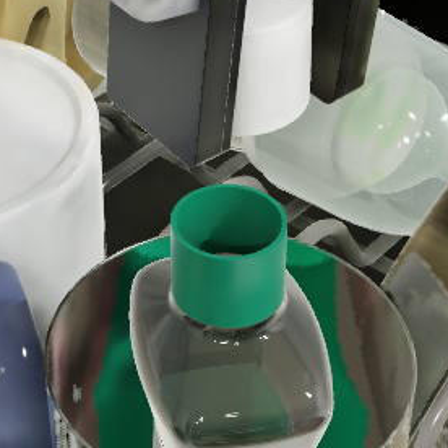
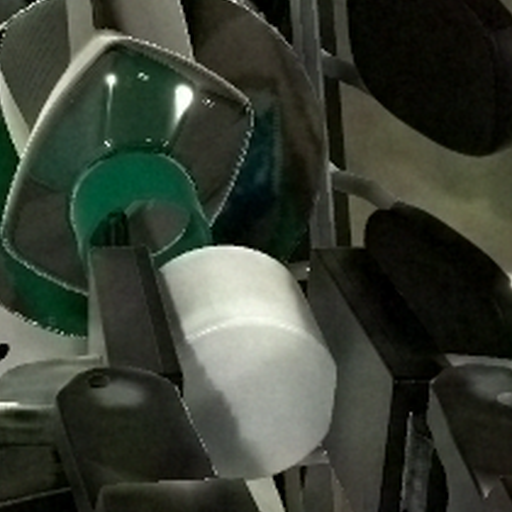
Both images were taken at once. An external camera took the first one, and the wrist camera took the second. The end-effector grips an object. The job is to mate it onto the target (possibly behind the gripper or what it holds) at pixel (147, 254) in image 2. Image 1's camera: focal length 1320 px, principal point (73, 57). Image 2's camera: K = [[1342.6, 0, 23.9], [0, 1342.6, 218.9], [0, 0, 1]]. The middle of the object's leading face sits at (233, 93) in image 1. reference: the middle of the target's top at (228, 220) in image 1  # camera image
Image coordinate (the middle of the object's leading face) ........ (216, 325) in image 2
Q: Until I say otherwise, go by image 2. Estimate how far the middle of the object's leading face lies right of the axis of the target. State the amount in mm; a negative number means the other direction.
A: 6.3
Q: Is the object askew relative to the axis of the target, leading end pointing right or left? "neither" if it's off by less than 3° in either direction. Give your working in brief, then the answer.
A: Leading end at (216, 325)
10 mm back along its center line: (231, 367)
If it were straight, that would be at (230, 366)
The difference has a component of 0.0 px right
At about 8.26 px/mm, that's 0.0 / 8.26 = 0.0 mm
Its tail end leans asin(0.0 / 10) = 0° that way
Answer: neither
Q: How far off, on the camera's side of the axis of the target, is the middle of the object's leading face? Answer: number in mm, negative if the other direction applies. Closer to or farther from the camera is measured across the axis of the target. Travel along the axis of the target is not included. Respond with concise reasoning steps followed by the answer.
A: Image 2: leading end at (216, 325), target at (147, 254)
Image 1: leading end at (233, 93), target at (228, 220)
Let g be the gap along the axis, d the offset away from image 2's camera, and s the offset to the right in image 2
s ≈ 6.3 mm
In image 2 it looks 11.1 mm out along the axis: 0.47 g + 0.88 d - 0.03 s = 11.1
In image 1 it looks 19.5 mm out along the axis: 0.77 g + 0.32 d - 0.56 s = 19.5
Solving: g = 31.6 mm, d = -4.0 mm
Answer: 4.0
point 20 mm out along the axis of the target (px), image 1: (230, 126)
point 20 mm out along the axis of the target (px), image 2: (165, 319)
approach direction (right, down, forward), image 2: [-0.04, -0.43, 0.90]
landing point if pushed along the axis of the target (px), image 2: (180, 219)
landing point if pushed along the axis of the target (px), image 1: (230, 248)
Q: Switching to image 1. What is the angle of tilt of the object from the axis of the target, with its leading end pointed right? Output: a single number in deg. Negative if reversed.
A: 1
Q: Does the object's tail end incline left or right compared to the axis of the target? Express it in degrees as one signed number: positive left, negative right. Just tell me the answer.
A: 1
